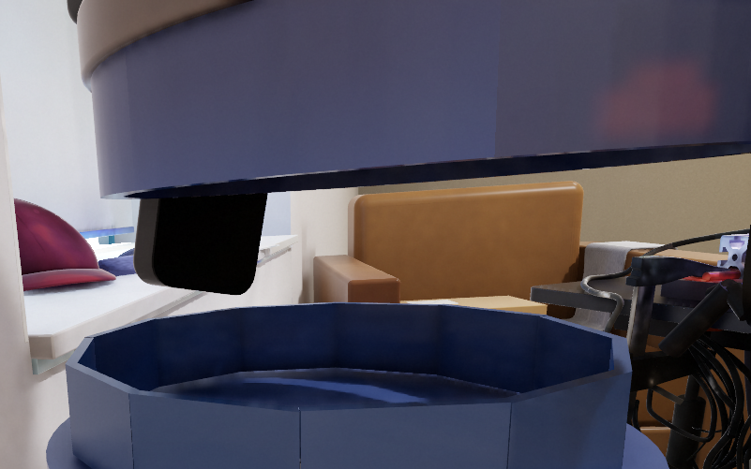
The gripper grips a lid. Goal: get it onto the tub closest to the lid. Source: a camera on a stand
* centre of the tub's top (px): (323, 336)
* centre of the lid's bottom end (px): (404, 178)
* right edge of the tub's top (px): (621, 334)
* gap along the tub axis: 18.8 mm
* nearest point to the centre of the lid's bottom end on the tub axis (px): (323, 184)
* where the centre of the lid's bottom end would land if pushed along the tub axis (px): (401, 332)
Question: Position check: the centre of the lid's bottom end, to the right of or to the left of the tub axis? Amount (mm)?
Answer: right, 9.4 mm
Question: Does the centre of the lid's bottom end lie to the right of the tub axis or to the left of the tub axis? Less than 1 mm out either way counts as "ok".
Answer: right
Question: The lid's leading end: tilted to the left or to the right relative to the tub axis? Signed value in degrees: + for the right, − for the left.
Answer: 0
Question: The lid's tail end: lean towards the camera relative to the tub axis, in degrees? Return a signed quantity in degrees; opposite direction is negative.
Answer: 0
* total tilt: 1 deg
